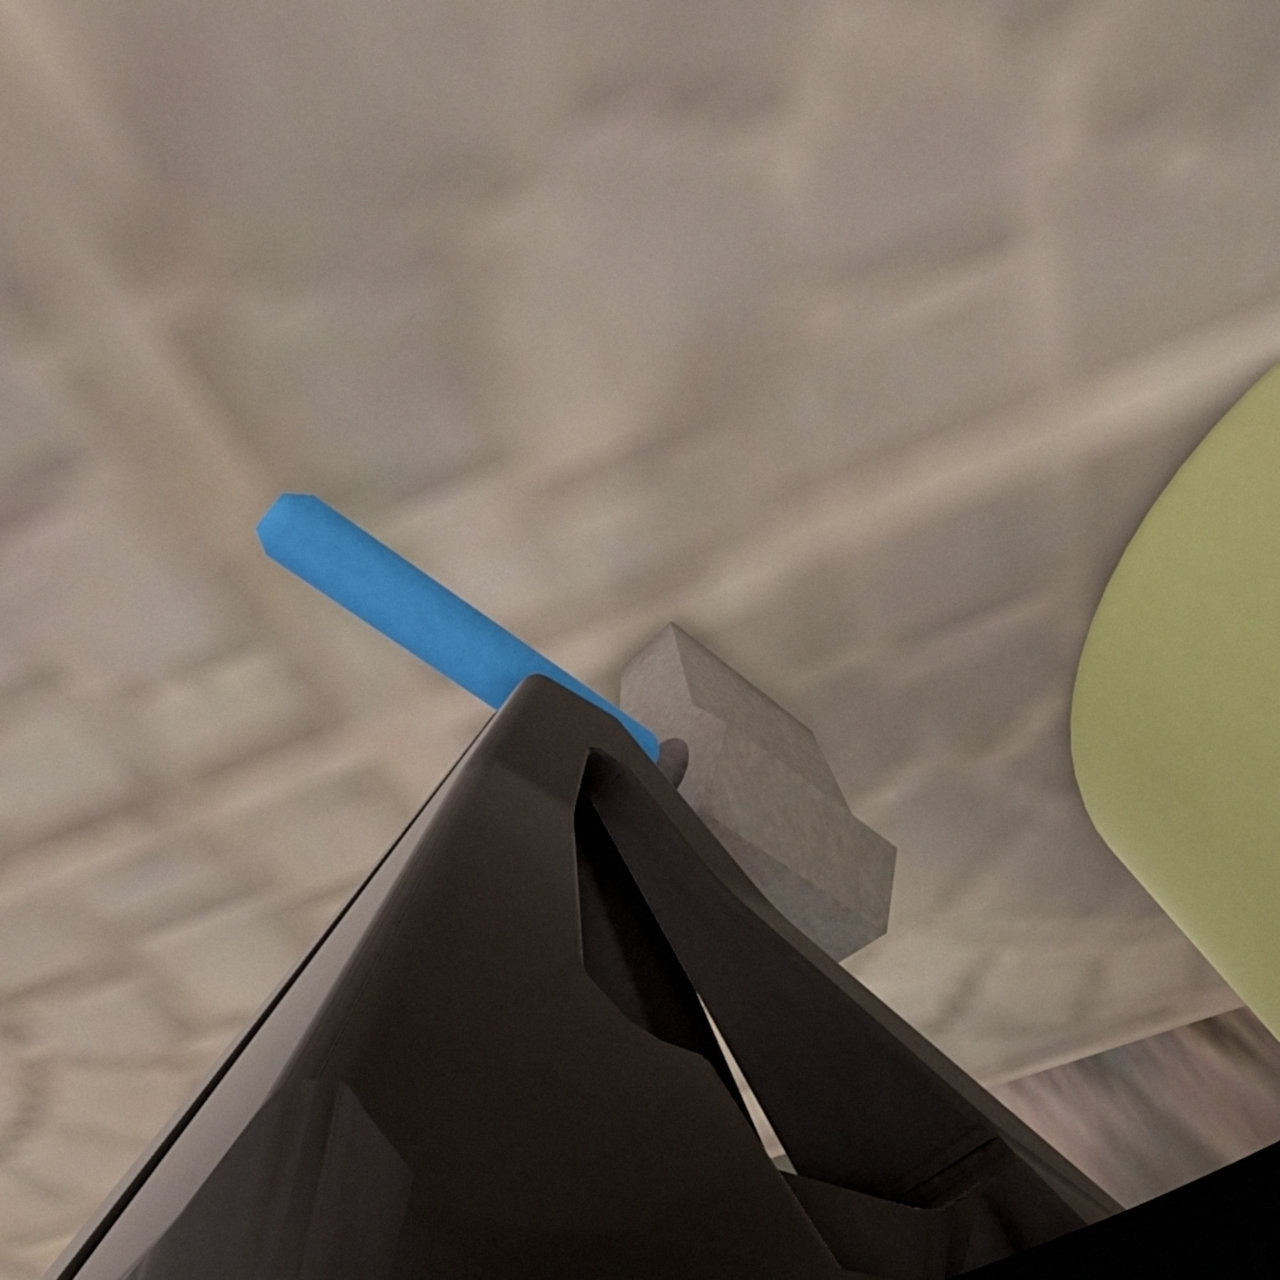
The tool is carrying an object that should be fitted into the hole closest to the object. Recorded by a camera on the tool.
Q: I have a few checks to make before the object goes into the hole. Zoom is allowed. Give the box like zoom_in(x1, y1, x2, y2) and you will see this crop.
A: zoom_in(370, 510, 830, 970)
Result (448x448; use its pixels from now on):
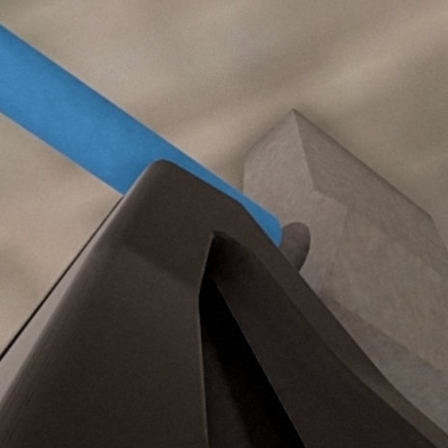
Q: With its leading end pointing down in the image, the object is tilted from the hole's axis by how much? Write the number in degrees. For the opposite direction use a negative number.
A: 0.7
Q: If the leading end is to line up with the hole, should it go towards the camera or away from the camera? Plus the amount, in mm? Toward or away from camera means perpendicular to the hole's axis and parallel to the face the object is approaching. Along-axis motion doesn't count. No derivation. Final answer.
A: 8.4 mm away
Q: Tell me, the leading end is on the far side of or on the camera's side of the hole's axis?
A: Camera's side
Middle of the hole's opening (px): (280, 259)
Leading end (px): (261, 248)
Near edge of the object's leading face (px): (275, 257)
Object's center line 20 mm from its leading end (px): (152, 172)
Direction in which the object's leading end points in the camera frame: [0.73, 0.56, 0.39]
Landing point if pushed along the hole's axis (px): (303, 275)
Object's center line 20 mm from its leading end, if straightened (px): (151, 174)
